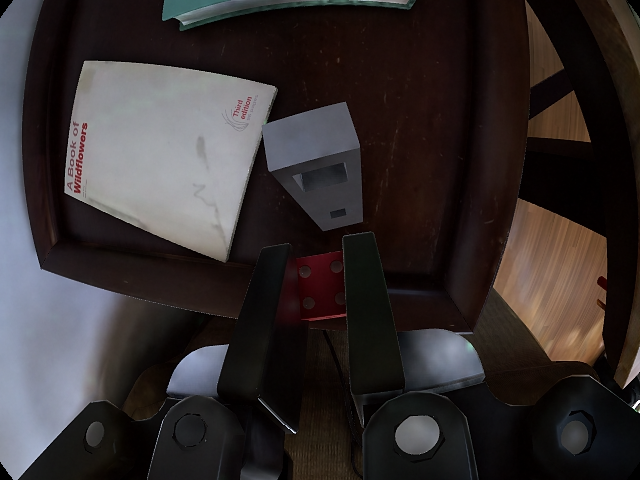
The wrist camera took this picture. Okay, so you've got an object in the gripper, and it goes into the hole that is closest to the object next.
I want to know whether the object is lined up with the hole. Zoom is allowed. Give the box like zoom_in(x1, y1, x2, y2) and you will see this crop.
zoom_in(210, 90, 460, 340)
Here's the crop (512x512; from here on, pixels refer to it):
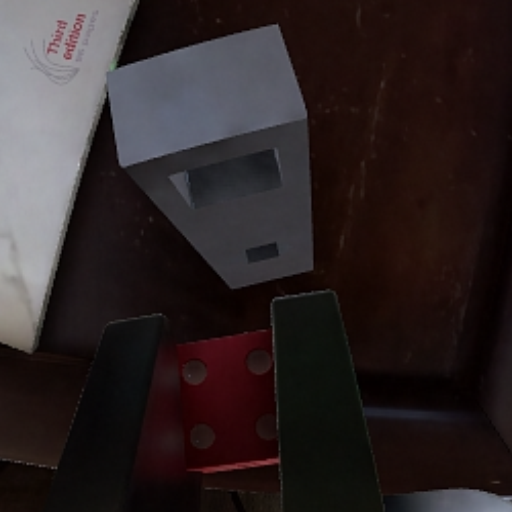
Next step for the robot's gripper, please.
Tilt the object's rear end 4° right and 10° away from the camera, pivoting on its leading end. Shift the object 4.8 mm right and 8.4 mm away from the camera. Then guide it straight in.
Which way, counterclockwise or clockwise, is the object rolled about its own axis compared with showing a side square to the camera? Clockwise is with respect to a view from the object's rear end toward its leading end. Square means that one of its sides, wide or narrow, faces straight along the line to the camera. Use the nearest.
Counterclockwise
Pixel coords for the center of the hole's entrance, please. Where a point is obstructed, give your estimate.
(230, 181)
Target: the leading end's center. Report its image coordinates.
(232, 350)
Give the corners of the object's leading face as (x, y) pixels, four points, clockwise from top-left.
(161, 346), (285, 325), (292, 353), (190, 370)
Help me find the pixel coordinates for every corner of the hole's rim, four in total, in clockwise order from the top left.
(167, 176), (276, 147), (283, 186), (192, 209)
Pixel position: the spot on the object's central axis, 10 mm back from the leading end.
(242, 427)
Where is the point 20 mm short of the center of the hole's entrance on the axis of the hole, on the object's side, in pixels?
(259, 306)
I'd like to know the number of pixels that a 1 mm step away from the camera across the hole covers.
2.5
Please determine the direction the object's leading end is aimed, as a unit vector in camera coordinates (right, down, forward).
[-0.12, -0.94, 0.33]
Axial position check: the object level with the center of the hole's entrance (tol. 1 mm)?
No
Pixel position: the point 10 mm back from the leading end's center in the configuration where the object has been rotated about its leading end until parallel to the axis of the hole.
(249, 426)
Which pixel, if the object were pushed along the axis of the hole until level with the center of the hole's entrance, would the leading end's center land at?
(193, 166)
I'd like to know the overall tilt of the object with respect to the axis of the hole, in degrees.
10
